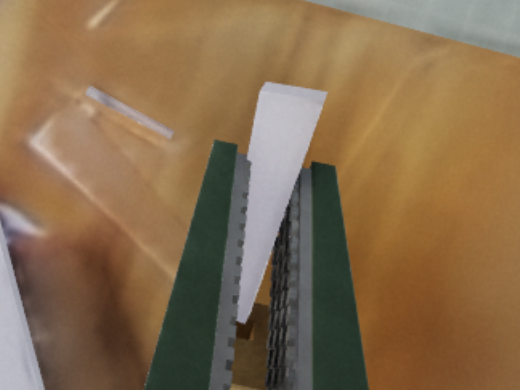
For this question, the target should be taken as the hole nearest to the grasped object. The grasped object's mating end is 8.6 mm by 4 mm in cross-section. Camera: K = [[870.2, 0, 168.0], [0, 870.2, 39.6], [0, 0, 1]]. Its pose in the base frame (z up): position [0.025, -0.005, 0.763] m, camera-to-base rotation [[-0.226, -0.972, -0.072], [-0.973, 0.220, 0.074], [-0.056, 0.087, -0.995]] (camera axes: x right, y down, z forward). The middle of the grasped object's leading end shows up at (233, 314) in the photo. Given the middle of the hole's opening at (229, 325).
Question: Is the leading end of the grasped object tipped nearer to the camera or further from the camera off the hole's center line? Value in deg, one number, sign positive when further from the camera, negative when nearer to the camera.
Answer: 0
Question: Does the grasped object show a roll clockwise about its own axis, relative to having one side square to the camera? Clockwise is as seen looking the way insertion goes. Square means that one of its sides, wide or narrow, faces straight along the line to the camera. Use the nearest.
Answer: yes
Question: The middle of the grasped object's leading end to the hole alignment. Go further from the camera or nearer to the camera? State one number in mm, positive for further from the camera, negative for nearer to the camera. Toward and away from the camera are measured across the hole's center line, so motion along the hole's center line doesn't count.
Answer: -2.5
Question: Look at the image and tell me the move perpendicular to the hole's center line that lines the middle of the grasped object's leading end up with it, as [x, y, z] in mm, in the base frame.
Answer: [-0.6, 0.8, 2.3]
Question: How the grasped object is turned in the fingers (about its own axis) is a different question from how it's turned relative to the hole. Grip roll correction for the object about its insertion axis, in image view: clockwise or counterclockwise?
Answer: counterclockwise
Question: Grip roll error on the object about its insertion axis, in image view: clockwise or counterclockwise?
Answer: clockwise
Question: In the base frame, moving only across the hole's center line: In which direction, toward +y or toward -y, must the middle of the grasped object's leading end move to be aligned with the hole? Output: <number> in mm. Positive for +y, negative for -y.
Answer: 0.8
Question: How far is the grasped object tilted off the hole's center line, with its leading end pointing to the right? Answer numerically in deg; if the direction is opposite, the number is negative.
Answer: 1
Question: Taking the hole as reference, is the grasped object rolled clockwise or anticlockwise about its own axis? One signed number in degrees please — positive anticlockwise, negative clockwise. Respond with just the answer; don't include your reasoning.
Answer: -14
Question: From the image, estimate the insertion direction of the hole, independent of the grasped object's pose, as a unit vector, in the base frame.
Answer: [-0.84, 0.40, -0.36]
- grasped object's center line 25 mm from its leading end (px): (257, 220)
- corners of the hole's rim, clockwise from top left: (206, 309), (254, 320), (253, 341), (204, 329)
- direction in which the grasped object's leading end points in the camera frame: [-0.16, 0.88, 0.44]
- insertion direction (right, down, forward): [-0.18, 0.88, 0.45]
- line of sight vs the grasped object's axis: 48°
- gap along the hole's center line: 0.8 mm
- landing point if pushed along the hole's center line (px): (232, 317)
